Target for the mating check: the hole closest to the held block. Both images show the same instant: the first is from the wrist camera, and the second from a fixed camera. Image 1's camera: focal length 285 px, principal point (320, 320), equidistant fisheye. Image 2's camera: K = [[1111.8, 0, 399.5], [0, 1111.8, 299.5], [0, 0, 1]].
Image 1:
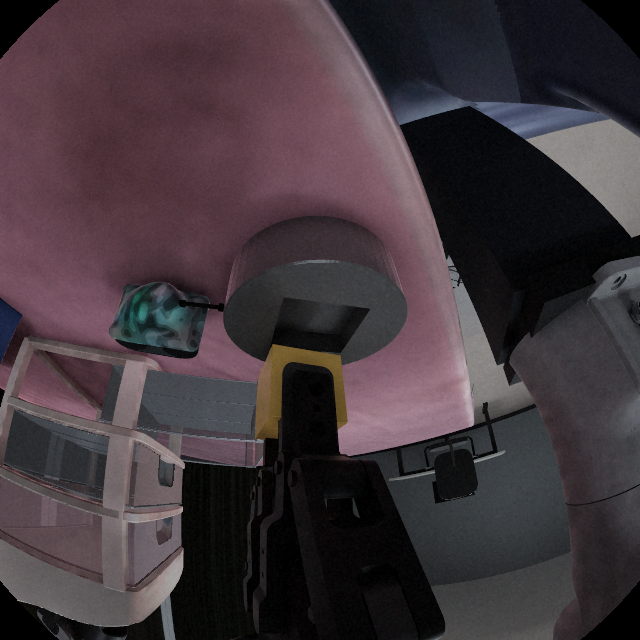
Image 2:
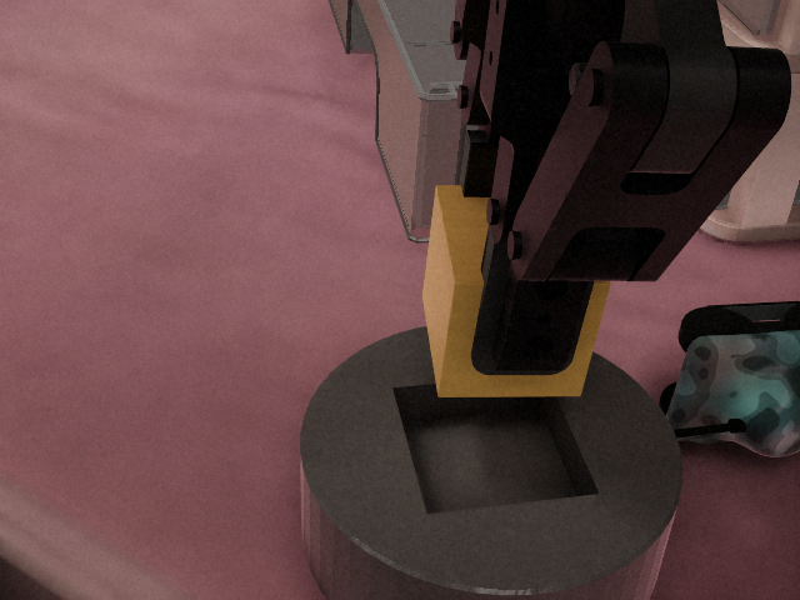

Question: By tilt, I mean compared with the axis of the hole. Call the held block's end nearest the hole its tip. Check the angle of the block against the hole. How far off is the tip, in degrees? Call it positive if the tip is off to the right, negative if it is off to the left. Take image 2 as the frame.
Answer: -3°
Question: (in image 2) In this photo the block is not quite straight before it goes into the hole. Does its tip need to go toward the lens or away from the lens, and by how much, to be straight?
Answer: Toward the lens, 3°
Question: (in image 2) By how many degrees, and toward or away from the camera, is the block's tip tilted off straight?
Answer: 3 degrees, away from the camera.
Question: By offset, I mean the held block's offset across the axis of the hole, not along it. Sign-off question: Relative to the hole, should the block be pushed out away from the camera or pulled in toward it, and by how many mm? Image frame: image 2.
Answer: In toward the camera, 20 mm
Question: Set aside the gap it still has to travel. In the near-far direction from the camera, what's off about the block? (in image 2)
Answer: It's too far from the camera.
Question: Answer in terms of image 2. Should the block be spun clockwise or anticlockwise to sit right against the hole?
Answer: anticlockwise
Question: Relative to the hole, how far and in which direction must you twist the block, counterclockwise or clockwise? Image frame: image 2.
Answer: Twist it 6° counterclockwise.
